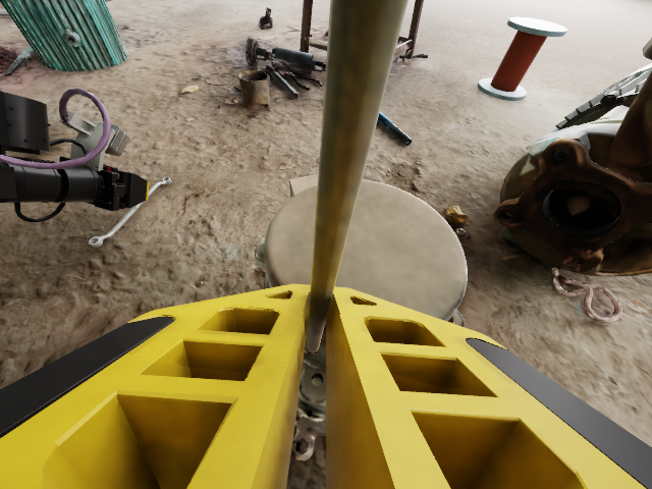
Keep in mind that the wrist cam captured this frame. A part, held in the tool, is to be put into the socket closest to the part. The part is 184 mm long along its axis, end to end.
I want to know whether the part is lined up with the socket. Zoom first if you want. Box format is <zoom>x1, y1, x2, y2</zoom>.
<zoom>260, 310, 370, 420</zoom>
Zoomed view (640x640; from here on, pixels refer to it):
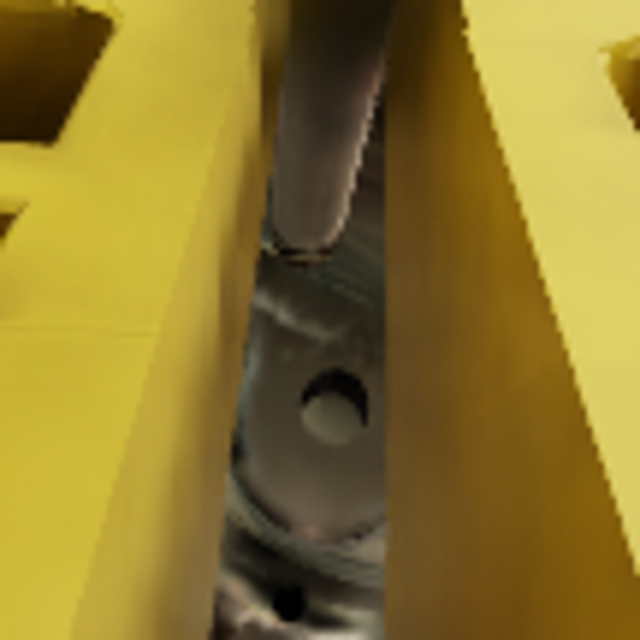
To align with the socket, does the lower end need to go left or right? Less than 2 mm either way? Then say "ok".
right
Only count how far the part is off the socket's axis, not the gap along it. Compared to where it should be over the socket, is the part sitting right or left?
left
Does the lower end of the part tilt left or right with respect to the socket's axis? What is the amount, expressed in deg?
1° left
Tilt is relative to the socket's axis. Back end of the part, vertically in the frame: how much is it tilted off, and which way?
5°, down
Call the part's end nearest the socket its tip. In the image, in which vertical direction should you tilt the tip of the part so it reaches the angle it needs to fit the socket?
Down
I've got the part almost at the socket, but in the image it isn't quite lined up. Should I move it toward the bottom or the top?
bottom
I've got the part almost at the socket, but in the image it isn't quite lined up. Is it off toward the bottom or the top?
top
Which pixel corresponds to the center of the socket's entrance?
(334,406)
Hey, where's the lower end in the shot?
(304,234)
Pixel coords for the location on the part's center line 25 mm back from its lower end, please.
(317,153)
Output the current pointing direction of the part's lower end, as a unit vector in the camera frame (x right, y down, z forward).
[-0.08, 0.55, 0.83]
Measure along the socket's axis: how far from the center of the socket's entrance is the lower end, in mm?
Hard to tell when looking along the axis: roughly 11 to 27 mm. A look from the side would help.
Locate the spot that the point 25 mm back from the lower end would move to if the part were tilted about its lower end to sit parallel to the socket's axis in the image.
(314,121)
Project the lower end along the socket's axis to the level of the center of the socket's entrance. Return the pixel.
(298,306)
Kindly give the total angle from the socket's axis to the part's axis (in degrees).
5
